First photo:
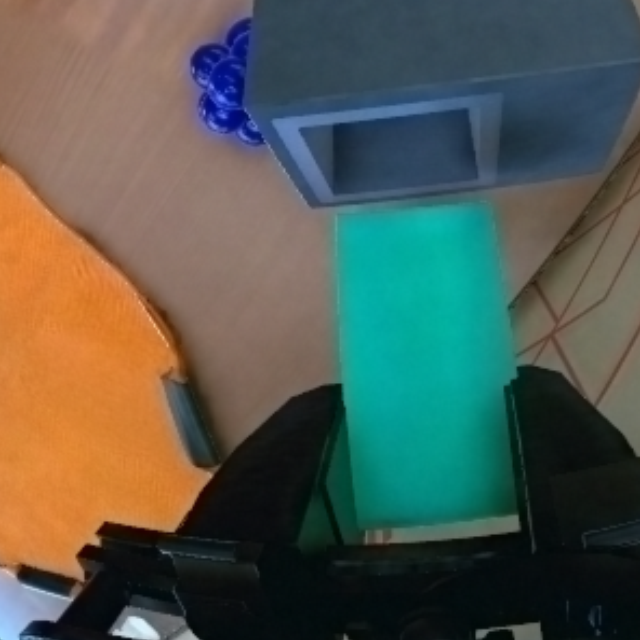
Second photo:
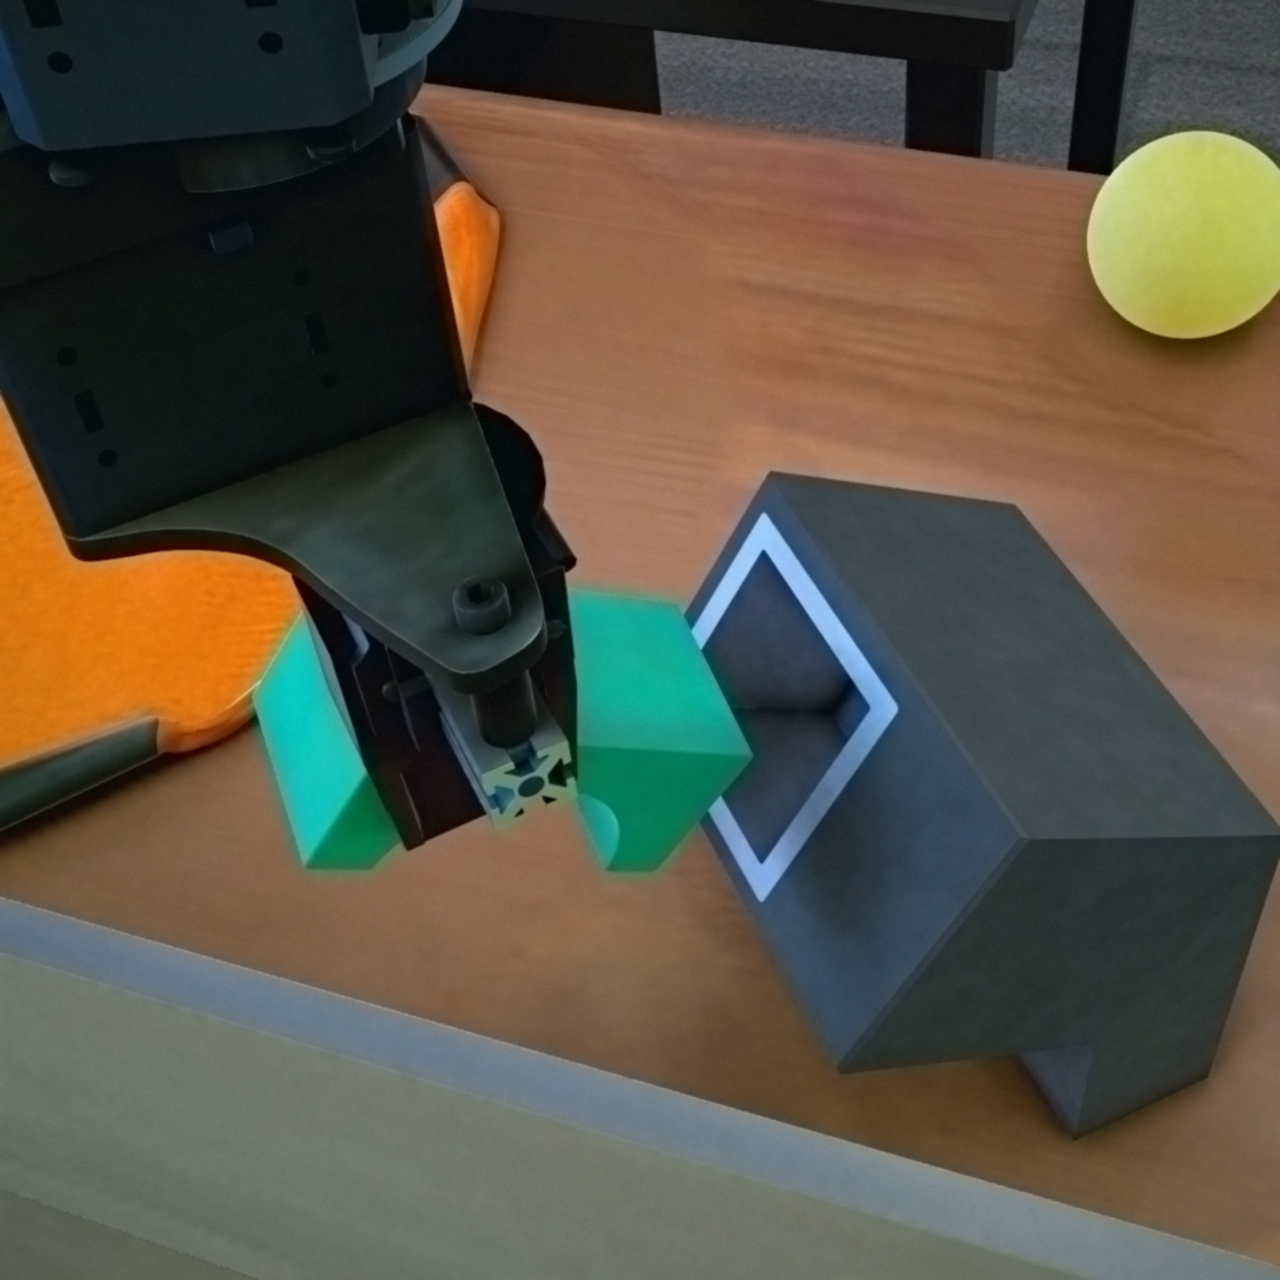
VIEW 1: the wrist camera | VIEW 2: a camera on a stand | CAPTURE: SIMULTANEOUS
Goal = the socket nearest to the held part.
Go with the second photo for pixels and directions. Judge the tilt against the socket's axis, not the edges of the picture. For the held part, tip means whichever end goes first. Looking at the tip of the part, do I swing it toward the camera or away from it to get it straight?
Toward
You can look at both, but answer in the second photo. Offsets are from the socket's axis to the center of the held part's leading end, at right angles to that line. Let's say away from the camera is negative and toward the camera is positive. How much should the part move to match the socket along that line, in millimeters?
+3 mm
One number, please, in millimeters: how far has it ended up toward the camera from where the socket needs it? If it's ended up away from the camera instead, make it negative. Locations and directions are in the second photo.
-3 mm
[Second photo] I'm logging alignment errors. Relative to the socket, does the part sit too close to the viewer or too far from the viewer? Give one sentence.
It sits too far from the viewer.
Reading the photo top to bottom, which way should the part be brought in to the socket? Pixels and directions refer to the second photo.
Toward the top
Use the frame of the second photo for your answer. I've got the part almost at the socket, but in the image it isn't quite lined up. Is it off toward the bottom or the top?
bottom
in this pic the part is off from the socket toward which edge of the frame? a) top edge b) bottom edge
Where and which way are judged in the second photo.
b
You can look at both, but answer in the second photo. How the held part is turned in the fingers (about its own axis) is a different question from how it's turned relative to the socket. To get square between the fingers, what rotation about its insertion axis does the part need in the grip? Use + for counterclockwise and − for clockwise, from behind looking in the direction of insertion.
8°
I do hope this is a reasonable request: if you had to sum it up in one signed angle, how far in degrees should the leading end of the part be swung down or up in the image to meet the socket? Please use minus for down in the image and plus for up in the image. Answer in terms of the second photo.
+2°
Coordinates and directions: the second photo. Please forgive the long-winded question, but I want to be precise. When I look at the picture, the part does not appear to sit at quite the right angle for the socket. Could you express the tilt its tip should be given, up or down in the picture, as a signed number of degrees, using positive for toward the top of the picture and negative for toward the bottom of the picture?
+2°
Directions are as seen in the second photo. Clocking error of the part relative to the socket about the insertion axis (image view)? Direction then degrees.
CW 5 deg
